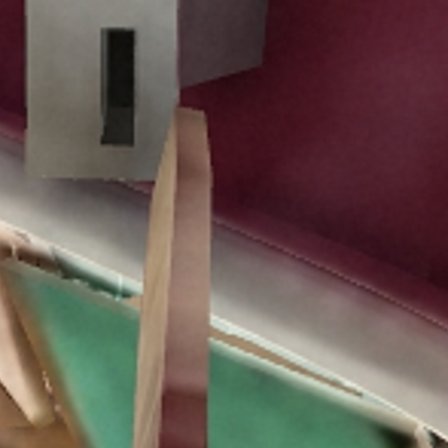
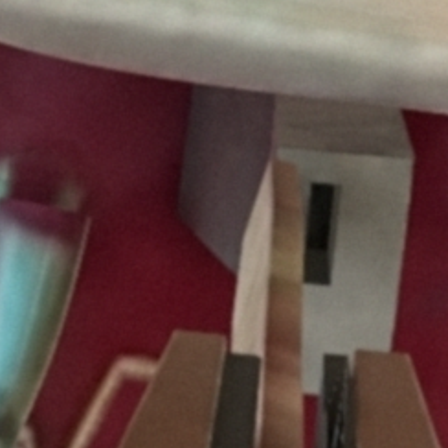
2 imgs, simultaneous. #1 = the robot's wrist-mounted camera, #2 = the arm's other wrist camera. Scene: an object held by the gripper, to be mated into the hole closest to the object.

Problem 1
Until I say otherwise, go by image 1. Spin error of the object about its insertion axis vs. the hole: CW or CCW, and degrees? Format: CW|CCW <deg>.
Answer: CW 13

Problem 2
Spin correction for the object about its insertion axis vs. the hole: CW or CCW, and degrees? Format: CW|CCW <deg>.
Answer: CCW 13

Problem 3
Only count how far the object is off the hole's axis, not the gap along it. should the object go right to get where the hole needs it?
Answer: no

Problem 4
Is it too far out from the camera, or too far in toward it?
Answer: Too far out from the camera, 5.6 mm.
